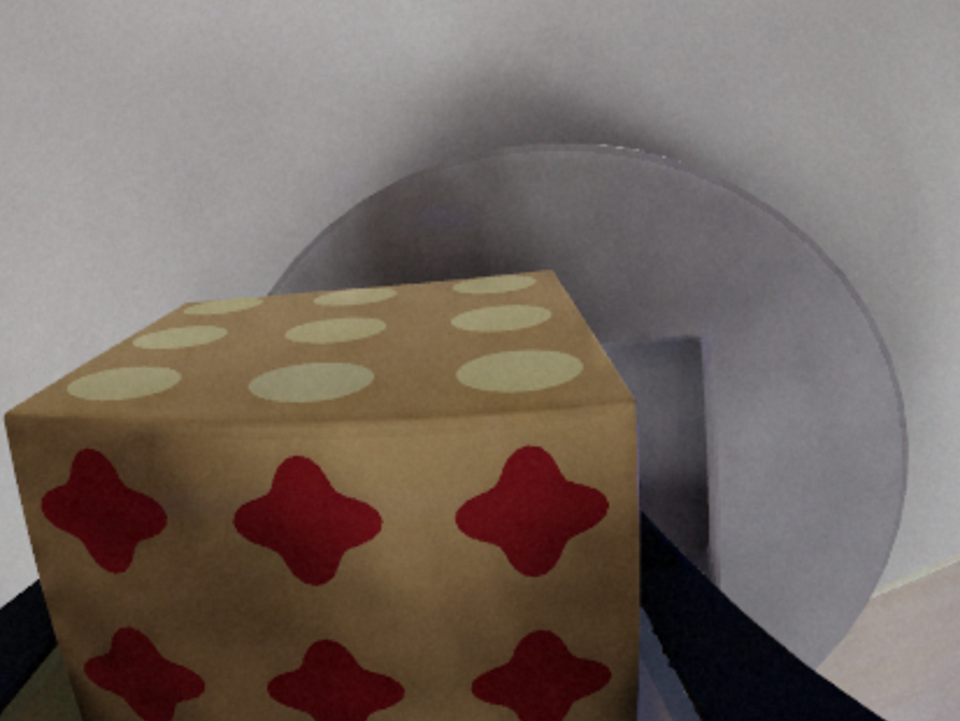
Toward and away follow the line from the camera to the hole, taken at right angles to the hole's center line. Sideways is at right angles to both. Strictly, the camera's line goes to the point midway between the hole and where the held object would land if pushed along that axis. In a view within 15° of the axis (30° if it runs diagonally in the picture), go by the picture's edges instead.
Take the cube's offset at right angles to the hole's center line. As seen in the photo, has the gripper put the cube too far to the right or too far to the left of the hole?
It has put it too far to the left.

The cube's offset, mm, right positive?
-28.3 mm

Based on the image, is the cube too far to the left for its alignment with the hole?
Yes

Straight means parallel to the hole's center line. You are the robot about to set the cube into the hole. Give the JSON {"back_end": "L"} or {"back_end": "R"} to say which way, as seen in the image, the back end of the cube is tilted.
{"back_end": "R"}

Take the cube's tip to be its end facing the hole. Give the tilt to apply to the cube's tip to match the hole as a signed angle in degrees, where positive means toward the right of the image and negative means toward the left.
+12°

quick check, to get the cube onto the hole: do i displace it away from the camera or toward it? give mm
away from the camera, 5.3 mm
